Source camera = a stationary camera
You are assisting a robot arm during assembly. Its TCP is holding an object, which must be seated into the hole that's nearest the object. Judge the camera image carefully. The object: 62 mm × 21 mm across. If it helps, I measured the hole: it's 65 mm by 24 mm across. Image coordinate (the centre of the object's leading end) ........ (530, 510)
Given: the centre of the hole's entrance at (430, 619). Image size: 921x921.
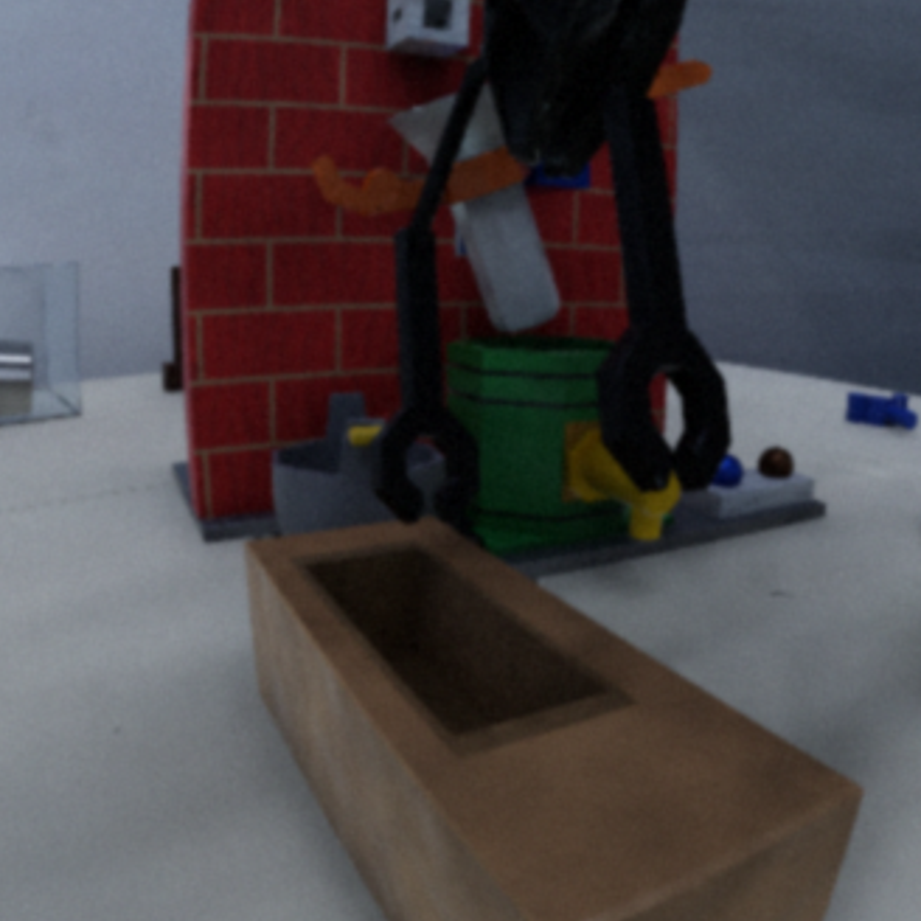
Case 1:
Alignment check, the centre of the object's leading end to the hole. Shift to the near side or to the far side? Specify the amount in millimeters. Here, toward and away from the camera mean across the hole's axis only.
2 mm to the far side
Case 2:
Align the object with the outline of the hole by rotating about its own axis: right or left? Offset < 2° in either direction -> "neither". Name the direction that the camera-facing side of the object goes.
Left
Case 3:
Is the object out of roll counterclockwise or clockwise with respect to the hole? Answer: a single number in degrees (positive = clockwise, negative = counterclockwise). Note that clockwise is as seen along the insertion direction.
-8
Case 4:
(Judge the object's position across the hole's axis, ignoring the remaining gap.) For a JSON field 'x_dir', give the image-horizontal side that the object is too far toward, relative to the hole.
right
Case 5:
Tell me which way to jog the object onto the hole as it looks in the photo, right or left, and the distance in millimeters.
Left, 16 millimeters
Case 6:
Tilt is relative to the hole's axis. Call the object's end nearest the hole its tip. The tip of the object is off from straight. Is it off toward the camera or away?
toward
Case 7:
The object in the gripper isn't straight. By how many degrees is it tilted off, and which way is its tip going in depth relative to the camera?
20°, tip toward the camera
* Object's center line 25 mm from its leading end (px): (518, 350)
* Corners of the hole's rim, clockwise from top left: (303, 565), (417, 547), (609, 691), (452, 736)
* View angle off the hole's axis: 65°
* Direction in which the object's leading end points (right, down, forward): [0.07, 0.99, -0.09]
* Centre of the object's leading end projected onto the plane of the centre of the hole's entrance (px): (526, 626)
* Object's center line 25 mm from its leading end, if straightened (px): (535, 345)
